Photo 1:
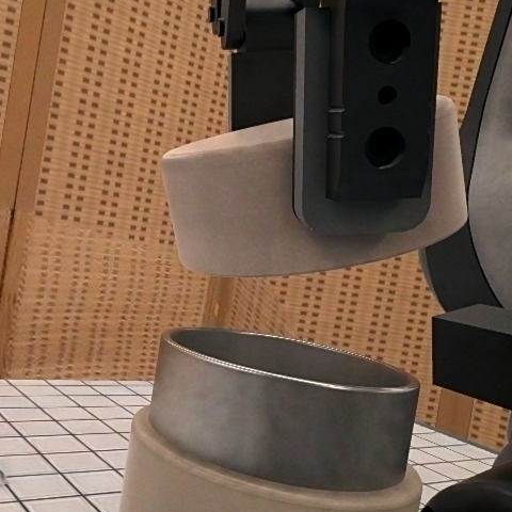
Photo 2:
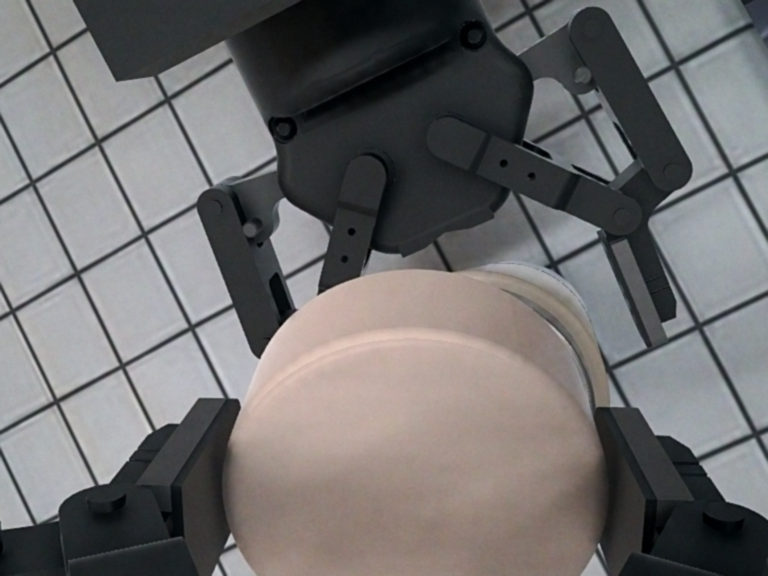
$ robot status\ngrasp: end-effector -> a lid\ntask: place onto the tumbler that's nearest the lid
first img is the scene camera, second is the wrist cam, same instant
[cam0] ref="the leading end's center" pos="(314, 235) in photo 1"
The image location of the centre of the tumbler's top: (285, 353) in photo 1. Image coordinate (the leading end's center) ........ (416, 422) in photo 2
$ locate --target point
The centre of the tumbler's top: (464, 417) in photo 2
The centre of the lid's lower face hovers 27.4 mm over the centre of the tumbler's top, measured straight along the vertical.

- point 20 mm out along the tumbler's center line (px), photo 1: (299, 265)
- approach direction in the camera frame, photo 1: [-0.15, 0.99, 0.04]
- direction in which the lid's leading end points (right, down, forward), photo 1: [0.22, 0.96, 0.20]
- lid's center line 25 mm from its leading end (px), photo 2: (413, 506)
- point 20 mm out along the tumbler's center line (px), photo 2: (452, 437)
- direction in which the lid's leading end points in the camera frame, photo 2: [0.05, -0.41, 0.91]
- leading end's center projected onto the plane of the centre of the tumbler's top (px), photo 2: (438, 397)
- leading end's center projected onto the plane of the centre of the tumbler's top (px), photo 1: (295, 350)
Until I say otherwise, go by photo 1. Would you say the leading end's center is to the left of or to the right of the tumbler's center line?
right
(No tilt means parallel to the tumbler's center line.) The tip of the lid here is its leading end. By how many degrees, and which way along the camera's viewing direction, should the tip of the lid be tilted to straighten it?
15° toward the camera
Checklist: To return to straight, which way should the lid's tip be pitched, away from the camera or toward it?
The tip should be pitched 15° toward the camera.
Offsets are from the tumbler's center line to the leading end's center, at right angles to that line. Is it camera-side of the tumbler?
No.
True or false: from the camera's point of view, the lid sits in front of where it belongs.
False
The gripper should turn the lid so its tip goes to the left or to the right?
So the tip goes to the left.
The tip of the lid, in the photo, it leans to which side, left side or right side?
right
